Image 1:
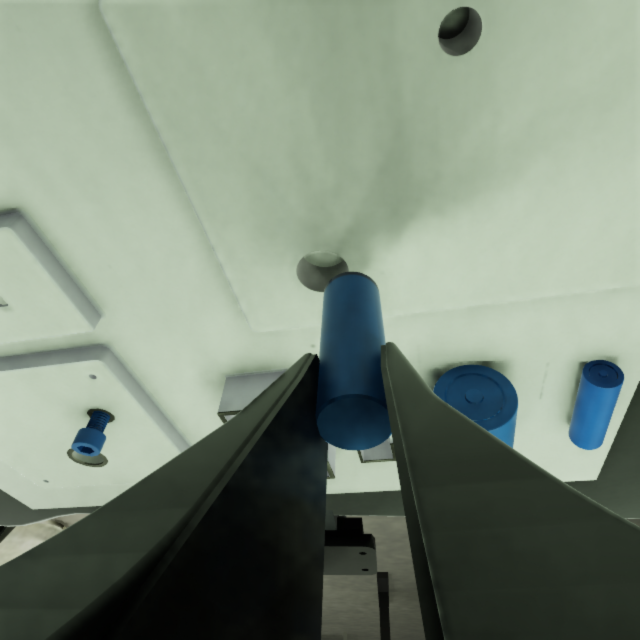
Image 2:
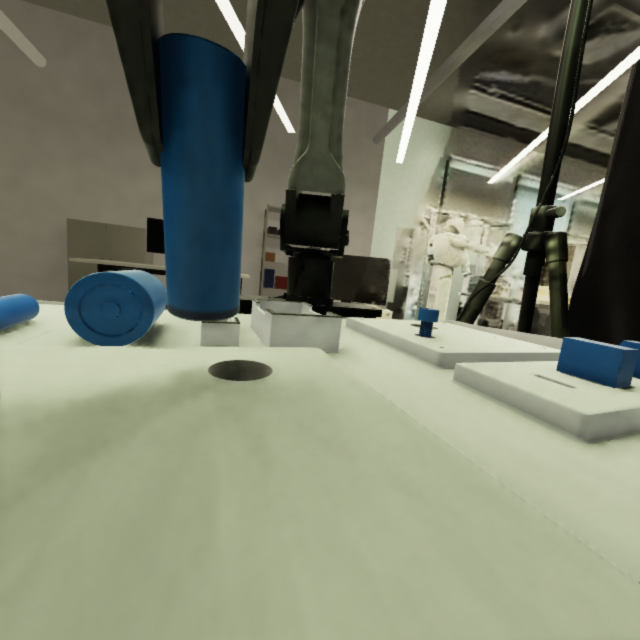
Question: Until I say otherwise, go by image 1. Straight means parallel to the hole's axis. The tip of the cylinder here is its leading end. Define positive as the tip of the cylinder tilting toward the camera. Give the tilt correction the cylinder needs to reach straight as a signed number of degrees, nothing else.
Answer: 10.5
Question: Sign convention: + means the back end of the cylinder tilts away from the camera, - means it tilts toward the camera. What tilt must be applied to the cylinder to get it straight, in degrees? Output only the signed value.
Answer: +10.5
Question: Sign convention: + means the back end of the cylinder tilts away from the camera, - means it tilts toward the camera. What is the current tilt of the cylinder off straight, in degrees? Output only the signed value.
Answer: -10.5
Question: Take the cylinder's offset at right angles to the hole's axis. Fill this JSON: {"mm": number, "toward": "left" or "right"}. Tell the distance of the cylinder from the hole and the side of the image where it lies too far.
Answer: {"mm": 9.0, "toward": "right"}
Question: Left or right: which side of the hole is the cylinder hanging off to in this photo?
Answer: right
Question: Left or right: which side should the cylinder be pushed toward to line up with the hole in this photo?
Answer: left
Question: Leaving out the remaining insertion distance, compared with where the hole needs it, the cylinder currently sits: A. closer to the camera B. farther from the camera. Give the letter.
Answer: A
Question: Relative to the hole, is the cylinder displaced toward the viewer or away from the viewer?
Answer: Toward the viewer
